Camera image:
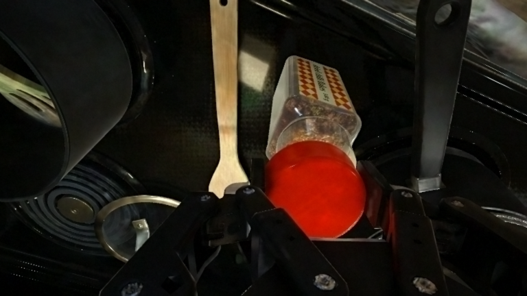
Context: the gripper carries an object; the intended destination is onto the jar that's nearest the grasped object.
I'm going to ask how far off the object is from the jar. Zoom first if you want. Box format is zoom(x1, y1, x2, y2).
zoom(210, 110, 380, 280)
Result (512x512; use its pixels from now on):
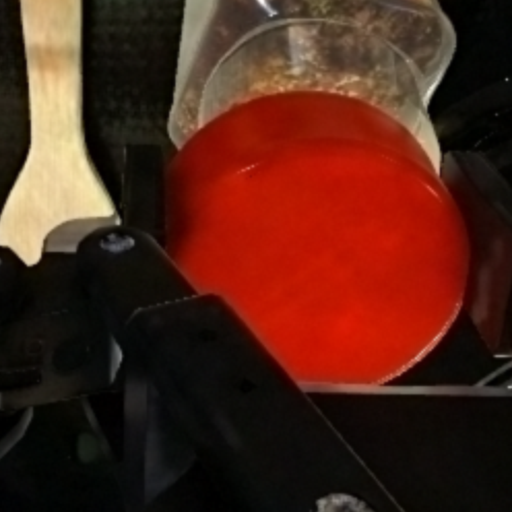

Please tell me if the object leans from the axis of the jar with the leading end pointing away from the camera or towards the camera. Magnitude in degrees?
away, 9°

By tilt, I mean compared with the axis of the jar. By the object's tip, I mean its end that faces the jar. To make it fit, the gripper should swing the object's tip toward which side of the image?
Right

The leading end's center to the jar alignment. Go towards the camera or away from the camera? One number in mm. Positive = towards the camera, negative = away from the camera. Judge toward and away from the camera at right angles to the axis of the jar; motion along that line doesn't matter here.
0

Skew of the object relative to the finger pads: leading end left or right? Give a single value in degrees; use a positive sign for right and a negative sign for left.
-1
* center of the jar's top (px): (317,175)
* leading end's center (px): (295,221)
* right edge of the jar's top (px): (441,161)
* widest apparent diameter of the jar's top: 242 px
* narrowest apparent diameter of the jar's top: 189 px
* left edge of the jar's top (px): (198,187)
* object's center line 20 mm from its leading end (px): (313,279)
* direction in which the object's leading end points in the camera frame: [-0.02, -0.40, 0.92]
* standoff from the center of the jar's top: 14 mm
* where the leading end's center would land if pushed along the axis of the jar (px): (291,179)
